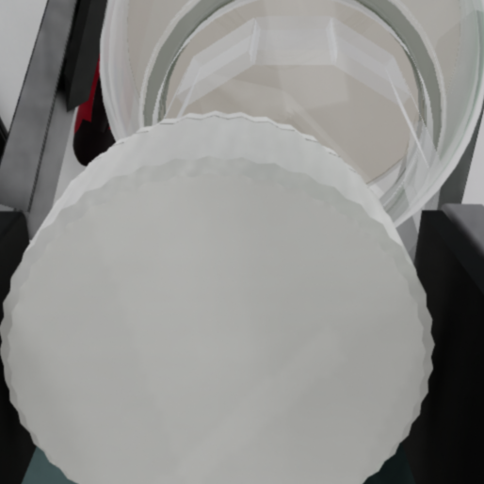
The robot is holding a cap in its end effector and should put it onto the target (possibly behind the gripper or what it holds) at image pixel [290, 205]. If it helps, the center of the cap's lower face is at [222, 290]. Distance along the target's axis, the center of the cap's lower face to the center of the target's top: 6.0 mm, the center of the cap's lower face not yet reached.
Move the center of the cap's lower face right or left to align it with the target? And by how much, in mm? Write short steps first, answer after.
Leading end at [222, 290], target at [290, 205]
Gap along the axis ≈ 6.0 mm
Pushed straight on, it lands at [226, 262]
Its miss has a component of 58.5 px left
Scale that way ≈ 8.76 px/mm
Offset = 58.5 / 8.76 = 6.7 mm
Final answer: 6.7 mm right
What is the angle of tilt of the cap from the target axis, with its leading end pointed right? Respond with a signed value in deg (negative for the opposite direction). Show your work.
Leading end at [222, 290]
10 mm back along its center line: [220, 333]
If it were straight, that would be at [214, 343]
The difference has a component of 5.6 px right
At about 10.12 px/mm, that's 5.6 / 10.12 = 0.6 mm
Its tail end leans asin(0.6 / 10) = 3° that way, so its leading end points left
Final answer: -3
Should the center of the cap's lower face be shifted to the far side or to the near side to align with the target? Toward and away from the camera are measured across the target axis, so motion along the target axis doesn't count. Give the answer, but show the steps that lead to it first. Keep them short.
Leading end at [222, 290], target at [290, 205]
Gap along the axis ≈ 6.0 mm
Pushed straight on, it lands at [226, 262]
Its miss has a component of 63.1 px to the far side
Scale that way ≈ 7.87 px/mm
Offset = 63.1 / 7.87 = 8.0 mm
Final answer: Near side
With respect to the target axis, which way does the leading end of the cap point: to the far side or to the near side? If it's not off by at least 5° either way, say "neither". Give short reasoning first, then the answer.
If it were straight, the cap would be seen about 33° from end-on
It's seen about 25° from end-on
Its tail end leans 33 - 25 = 8° to the near side, so its leading end points to the far side
Final answer: Far side
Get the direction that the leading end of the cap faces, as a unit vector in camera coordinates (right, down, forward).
[-0.02, -0.51, 0.86]
